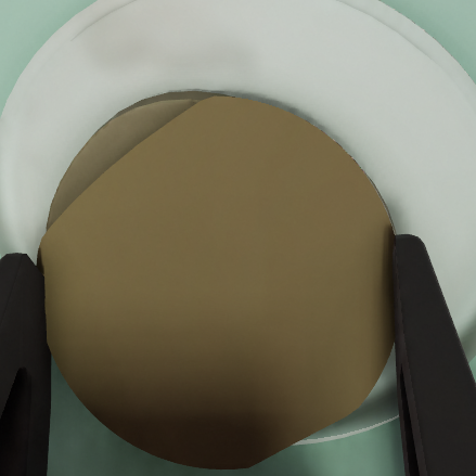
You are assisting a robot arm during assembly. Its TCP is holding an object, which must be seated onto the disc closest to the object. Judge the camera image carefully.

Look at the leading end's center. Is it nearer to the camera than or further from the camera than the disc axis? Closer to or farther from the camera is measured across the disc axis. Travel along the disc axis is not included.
Nearer
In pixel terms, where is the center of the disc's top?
(218, 267)
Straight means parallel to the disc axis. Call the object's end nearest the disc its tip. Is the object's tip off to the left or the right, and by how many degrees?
The right, 8°
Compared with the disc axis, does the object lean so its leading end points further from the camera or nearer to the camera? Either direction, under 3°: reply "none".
Further
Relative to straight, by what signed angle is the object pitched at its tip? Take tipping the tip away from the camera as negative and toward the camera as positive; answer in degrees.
-19°
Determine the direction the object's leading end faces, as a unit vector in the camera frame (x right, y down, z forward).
[0.20, 0.01, 0.98]
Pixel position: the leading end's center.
(215, 279)
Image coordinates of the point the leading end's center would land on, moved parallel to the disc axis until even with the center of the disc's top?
(226, 249)
